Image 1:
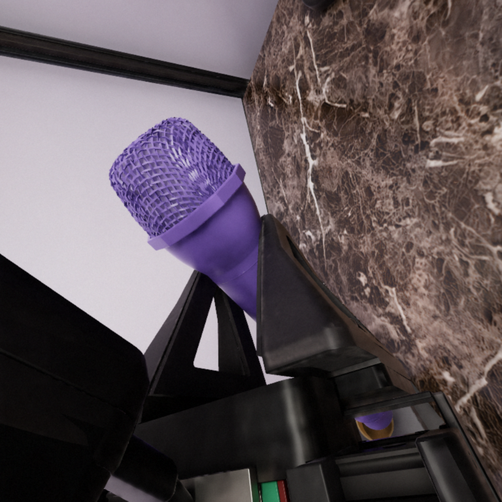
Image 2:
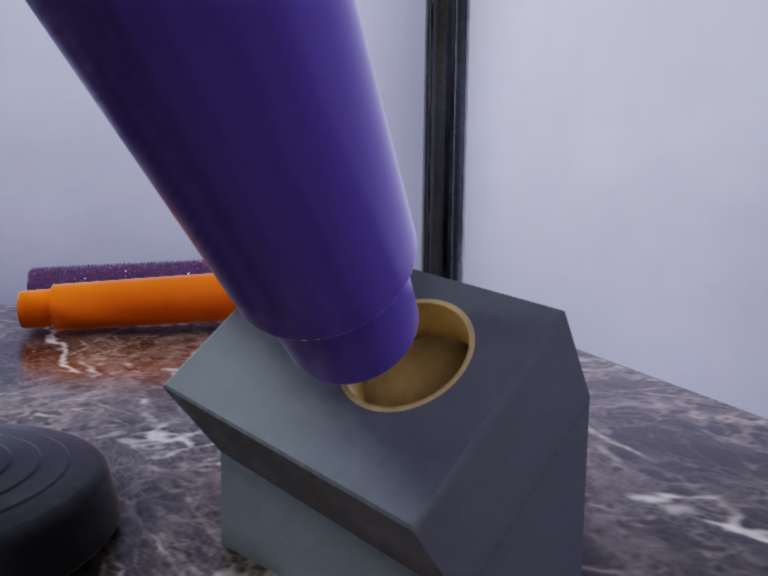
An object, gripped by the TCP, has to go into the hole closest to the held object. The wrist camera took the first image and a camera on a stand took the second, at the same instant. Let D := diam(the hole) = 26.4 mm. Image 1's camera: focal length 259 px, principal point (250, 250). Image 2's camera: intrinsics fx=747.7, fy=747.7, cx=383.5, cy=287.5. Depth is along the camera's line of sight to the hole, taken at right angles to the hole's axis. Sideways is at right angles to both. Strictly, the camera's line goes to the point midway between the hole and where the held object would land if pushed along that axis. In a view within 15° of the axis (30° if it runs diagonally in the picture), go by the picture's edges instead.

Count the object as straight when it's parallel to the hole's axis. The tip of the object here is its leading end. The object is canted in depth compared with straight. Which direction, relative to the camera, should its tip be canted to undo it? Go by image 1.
Away from the camera

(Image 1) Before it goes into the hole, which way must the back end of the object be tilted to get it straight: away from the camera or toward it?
The back end must be tilted 7.8° toward the camera.

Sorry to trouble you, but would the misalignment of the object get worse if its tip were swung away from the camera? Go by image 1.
No

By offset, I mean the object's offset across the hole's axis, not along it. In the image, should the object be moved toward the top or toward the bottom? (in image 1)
Bottom

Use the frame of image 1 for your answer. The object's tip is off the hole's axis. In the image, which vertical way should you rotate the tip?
Up

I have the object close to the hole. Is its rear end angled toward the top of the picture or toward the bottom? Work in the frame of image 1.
Top

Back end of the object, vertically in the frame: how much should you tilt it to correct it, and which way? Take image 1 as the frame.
11.2°, down

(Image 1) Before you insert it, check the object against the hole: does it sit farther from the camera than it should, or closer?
Closer

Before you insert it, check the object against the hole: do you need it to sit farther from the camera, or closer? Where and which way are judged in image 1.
Farther
